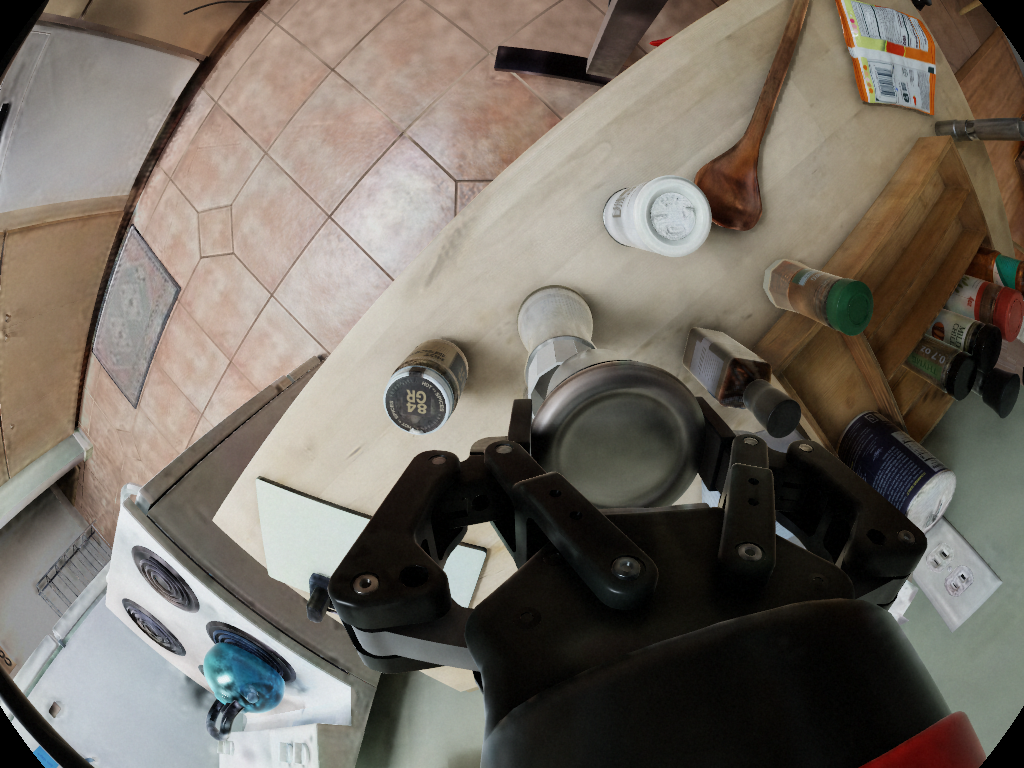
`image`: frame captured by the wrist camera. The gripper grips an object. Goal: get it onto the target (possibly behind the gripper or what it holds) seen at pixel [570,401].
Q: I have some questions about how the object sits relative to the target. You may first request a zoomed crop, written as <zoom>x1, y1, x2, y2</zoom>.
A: <zoom>460, 290, 690, 520</zoom>
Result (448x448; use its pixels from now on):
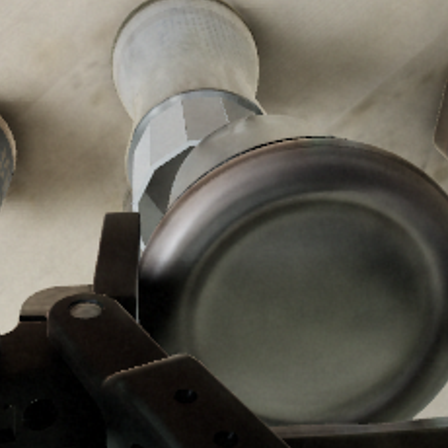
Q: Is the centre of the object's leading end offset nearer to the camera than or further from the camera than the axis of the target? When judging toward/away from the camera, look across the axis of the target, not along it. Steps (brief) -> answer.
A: Leading end at (267, 209), target at (215, 216)
Gap along the axis ≈ 7.6 mm
Pushed straight on, it lands at (263, 197)
Its miss has a component of 5.4 px nearer to the camera
Scale that way ≈ 3.58 px/mm
Offset = 5.4 / 3.58 = 1.5 mm
=> Nearer
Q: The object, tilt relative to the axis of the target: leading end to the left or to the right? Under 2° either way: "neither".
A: neither
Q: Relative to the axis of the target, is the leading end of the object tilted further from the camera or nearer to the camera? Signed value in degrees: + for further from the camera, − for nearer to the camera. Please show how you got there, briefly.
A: If it were straight, the object would be seen about 25° from end-on
It's seen about 21° from end-on
Its rear end leans 25 - 21 = 4° nearer to the camera, so its leading end points further from the camera
=> 4
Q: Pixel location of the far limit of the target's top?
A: (235, 286)
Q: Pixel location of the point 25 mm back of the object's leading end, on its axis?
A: (283, 247)
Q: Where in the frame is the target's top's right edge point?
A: (296, 194)
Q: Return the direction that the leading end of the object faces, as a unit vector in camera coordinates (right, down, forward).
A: [0.05, -0.30, 0.95]
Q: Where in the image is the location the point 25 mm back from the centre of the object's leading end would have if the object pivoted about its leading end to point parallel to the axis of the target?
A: (282, 256)
